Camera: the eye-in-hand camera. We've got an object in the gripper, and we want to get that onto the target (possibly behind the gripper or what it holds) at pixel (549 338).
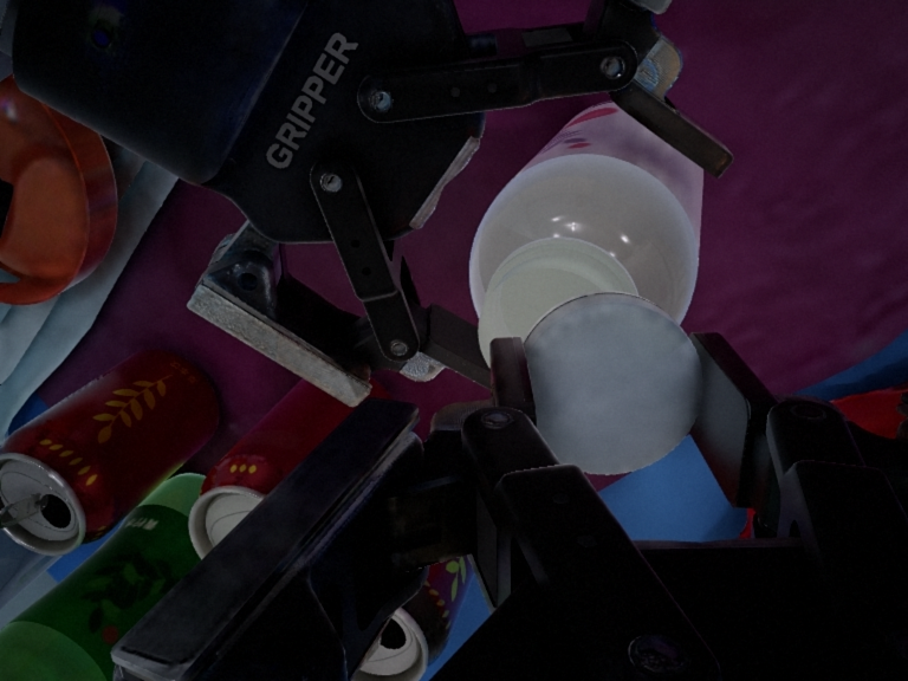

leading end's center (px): (602, 375)
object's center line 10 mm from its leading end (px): (609, 391)
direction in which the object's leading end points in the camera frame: [0.04, -0.30, 0.95]
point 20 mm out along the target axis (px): (533, 375)
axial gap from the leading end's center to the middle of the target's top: 9.2 mm
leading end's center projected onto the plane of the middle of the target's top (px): (606, 357)
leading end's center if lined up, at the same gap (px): (542, 354)
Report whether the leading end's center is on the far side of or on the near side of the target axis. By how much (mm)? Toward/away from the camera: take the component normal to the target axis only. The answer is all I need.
0.3 mm to the far side
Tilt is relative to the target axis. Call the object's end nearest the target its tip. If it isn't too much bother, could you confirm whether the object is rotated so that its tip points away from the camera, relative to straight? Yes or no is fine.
Yes
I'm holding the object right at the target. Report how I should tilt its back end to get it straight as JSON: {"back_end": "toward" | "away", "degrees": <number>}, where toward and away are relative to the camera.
{"back_end": "away", "degrees": 10}
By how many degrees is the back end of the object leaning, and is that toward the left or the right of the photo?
12°, toward the right.
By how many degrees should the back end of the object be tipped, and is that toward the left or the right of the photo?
12°, toward the left.
